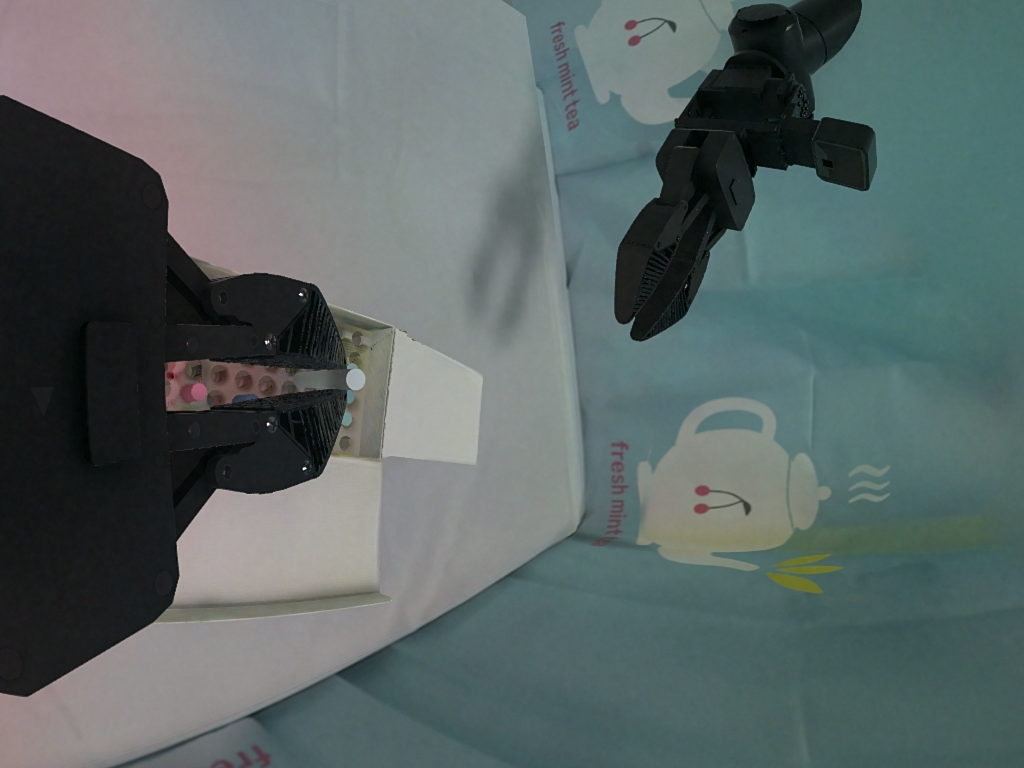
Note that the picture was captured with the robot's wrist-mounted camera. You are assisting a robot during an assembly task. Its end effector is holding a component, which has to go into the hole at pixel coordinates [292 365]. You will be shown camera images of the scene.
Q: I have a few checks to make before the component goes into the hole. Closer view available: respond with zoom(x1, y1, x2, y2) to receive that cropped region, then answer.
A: zoom(270, 320, 370, 420)
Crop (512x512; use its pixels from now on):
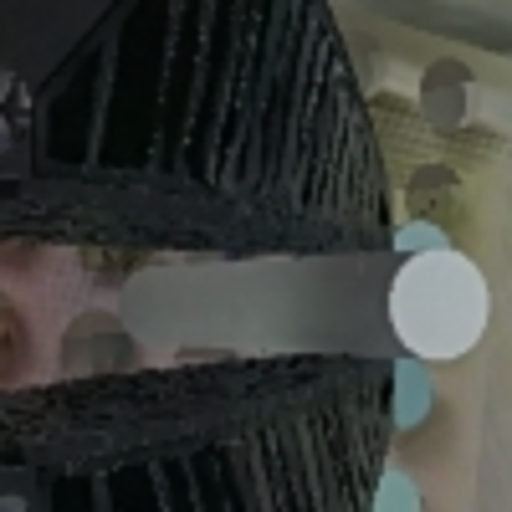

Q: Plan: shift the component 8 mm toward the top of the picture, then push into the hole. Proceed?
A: Not yet. Swing the component's tail end 2° toward the top of the picture and 10° further from the camera, pivoting on its leading end. Then make that move, and slide it straight in.
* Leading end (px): (151, 305)
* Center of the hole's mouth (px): (113, 233)
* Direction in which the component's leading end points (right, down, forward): [-0.70, -0.01, 0.72]
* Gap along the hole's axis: 7 mm
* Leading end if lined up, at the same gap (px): (143, 227)
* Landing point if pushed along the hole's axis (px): (121, 309)
